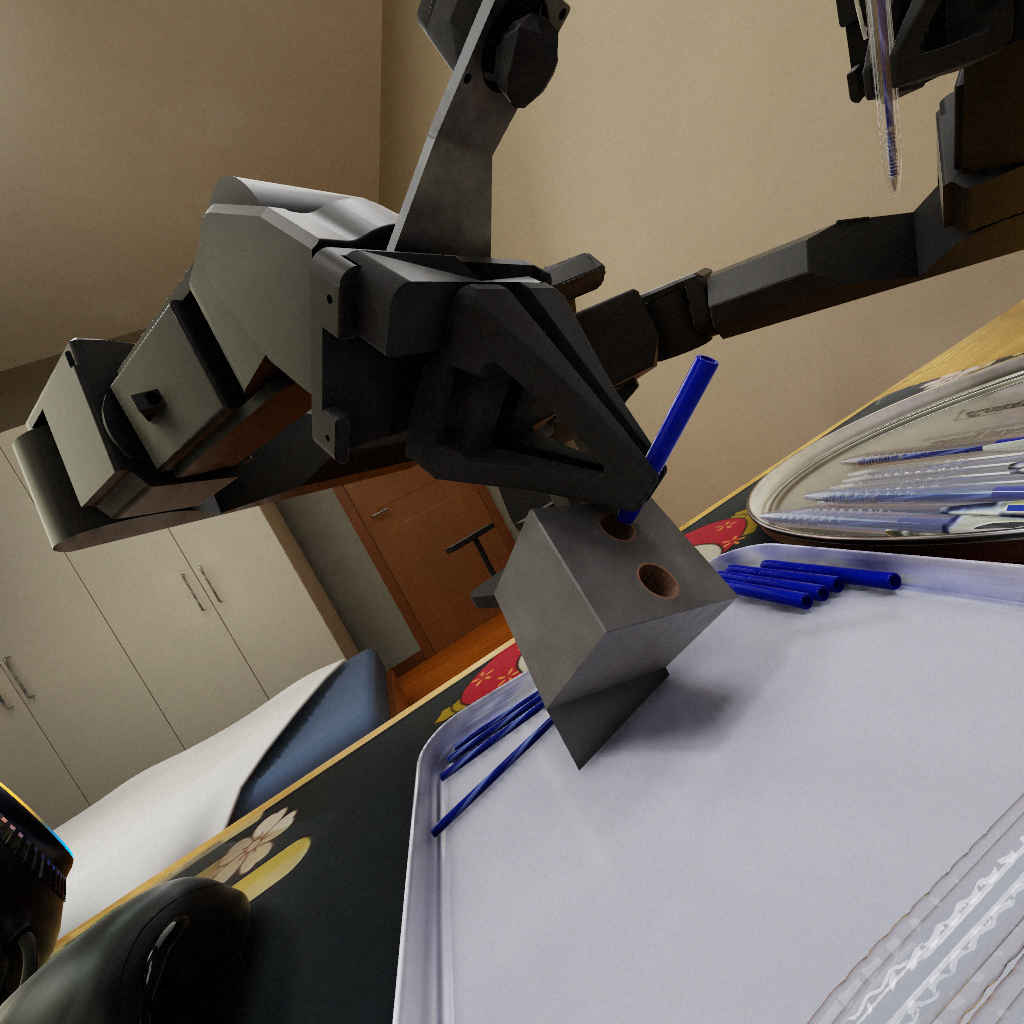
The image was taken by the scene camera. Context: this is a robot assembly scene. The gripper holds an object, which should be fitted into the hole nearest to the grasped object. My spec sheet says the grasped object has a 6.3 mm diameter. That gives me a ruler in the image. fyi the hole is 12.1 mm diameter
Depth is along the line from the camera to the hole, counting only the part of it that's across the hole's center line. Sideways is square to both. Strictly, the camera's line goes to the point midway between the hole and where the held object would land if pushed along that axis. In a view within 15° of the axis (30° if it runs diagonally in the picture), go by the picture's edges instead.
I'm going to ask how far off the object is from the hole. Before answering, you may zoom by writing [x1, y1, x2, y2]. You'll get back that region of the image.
[590, 450, 710, 570]
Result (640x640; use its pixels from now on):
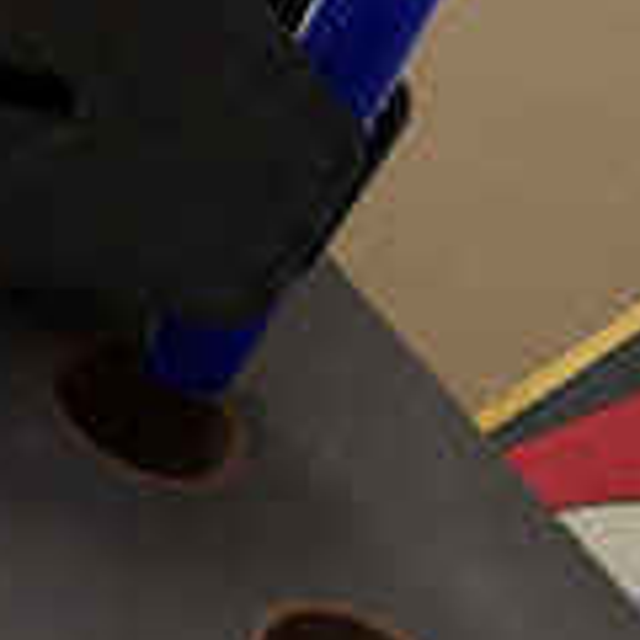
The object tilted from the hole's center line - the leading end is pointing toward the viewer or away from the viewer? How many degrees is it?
toward, 1 deg
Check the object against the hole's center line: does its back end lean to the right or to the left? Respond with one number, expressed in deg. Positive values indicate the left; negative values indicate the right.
4
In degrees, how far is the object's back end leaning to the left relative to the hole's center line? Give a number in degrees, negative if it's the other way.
4
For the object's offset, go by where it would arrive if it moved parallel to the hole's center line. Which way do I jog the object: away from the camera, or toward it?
toward
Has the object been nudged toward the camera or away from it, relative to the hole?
Away from it
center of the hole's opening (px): x=144, y=408
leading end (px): x=181, y=374
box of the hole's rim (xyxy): [53, 340, 234, 480]
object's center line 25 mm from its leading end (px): x=352, y=47
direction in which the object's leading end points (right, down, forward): [-0.23, 0.76, 0.61]
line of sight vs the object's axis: 57 deg
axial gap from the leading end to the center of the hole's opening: 0.6 mm
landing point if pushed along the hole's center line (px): x=177, y=381
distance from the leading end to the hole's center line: 4.4 mm
